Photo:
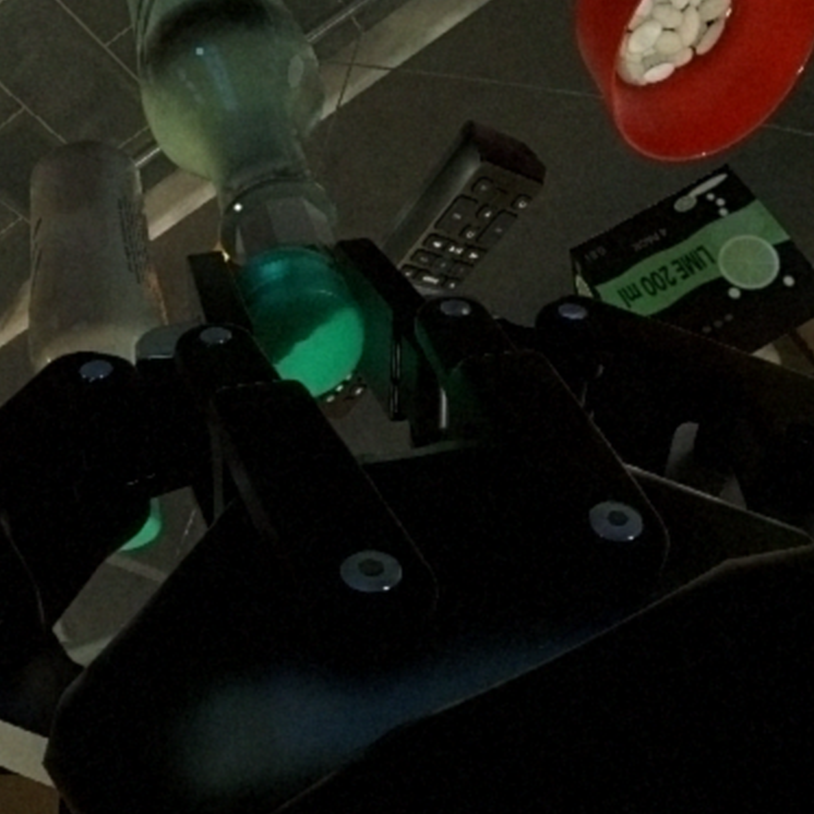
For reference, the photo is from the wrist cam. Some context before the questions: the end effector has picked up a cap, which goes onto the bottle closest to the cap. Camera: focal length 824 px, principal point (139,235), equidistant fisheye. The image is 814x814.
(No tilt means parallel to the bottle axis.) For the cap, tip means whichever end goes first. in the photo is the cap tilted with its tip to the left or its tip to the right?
left
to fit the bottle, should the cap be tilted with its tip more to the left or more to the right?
right
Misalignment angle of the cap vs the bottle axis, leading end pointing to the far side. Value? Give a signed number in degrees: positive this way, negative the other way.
18
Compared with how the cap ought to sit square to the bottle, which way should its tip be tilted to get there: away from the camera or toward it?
Toward it
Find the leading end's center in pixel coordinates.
(283,304)
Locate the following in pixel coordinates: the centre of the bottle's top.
(294,275)
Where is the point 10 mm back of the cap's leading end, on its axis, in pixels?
(294,328)
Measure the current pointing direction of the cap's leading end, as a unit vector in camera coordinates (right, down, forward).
[-0.05, -0.40, 0.92]
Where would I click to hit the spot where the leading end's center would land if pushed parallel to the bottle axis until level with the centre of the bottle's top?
(276,281)
